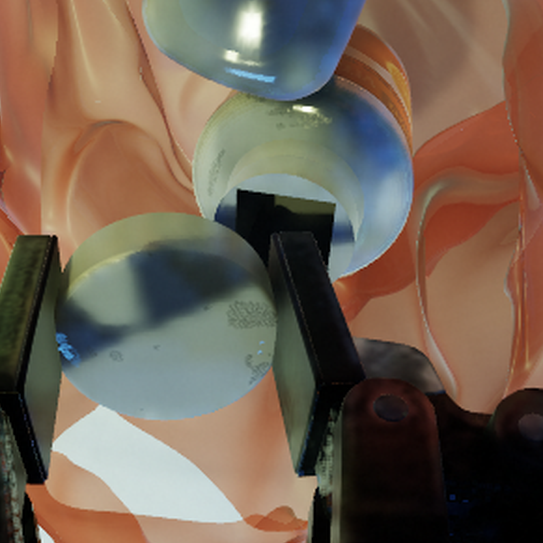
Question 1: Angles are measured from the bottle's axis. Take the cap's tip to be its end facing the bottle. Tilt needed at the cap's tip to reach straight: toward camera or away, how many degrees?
Toward, 8.8°
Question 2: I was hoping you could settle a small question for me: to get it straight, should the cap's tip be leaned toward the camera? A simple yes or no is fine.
Yes
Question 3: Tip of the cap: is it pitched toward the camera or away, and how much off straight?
Away, 8.8°
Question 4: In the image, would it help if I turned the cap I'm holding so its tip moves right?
Yes
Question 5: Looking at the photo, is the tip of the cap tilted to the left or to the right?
To the left.
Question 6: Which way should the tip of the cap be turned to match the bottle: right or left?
Right
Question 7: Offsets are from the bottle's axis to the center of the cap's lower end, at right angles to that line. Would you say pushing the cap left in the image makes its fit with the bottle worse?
Yes
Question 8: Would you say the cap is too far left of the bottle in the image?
Yes
